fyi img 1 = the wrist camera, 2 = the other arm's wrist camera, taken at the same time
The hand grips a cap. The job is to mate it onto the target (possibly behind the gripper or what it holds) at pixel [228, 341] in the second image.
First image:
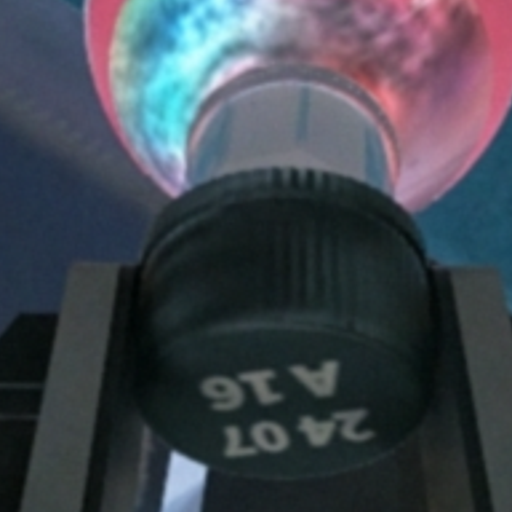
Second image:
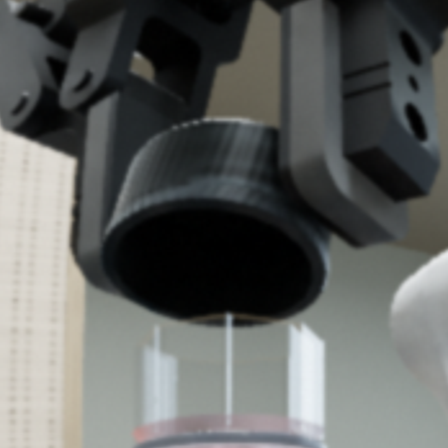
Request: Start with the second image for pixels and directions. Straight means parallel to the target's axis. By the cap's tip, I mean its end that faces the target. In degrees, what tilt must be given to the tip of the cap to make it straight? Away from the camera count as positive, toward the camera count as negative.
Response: +16°
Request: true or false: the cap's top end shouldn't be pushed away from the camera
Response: true
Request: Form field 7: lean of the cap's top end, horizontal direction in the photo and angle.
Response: Right, 8°
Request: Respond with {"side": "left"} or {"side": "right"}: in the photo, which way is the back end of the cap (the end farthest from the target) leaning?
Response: {"side": "right"}
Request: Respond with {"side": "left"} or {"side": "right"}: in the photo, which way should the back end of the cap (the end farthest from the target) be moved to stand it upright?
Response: {"side": "left"}
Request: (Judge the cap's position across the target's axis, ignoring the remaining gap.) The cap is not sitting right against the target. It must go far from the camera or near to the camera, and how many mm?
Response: Far from the camera, by 2.4 mm.
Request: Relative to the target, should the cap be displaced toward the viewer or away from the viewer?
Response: Away from the viewer
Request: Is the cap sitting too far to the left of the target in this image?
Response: Yes
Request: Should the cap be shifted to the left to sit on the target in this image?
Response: No
